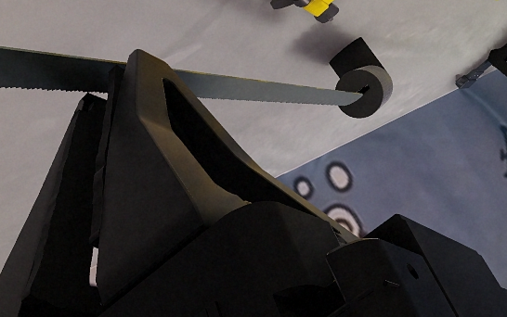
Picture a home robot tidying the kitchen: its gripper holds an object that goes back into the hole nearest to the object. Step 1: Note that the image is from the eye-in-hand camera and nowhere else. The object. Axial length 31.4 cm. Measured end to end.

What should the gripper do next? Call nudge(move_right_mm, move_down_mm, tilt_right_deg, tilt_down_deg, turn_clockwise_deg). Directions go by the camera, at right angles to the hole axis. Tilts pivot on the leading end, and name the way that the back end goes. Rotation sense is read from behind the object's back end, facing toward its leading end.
nudge(-2.8, -0.6, 8, 7, 0)
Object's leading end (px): (356, 100)
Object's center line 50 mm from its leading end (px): (324, 97)
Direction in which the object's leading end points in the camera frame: [0.35, -0.01, 0.94]

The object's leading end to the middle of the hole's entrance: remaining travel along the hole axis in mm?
Hard to tell when looking along the axis: probably 19 to 59 mm. A look from the side would settle it.
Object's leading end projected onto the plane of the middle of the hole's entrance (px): (363, 95)
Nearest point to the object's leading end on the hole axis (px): (350, 98)
